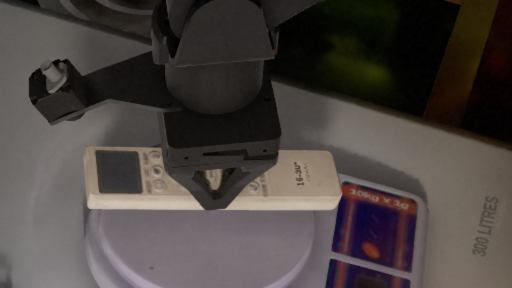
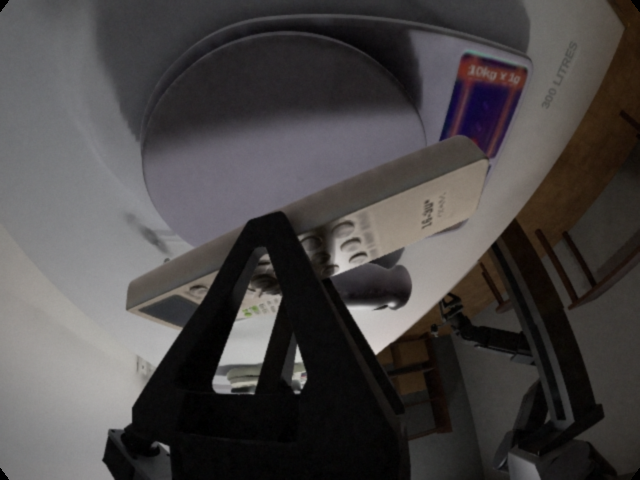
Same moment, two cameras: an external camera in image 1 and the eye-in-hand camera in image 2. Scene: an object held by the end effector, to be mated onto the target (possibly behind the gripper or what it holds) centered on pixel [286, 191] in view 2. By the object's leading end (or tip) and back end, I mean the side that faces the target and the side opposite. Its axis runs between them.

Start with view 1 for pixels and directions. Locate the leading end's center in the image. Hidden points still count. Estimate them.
x=211, y=188
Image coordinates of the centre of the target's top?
x=208, y=212
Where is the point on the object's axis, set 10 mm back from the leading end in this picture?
x=214, y=179
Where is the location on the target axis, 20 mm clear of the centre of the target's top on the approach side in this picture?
x=210, y=191
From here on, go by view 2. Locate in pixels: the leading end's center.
x=289, y=232
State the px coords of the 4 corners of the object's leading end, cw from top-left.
x=130, y=278, x=461, y=130, x=455, y=188, x=179, y=302
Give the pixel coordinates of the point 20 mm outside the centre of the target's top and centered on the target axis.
x=287, y=221
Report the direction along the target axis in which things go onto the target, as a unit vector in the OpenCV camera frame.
[-0.11, -0.78, 0.62]
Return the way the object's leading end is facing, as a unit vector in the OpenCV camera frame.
[-0.26, -0.80, 0.55]
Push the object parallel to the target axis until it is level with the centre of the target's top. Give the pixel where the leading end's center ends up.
x=287, y=193
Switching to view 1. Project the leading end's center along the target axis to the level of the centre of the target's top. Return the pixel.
x=208, y=214
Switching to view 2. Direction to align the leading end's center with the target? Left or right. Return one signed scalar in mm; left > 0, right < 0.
1
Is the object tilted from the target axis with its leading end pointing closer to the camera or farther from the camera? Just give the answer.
closer
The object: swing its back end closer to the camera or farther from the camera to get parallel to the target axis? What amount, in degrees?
3° closer
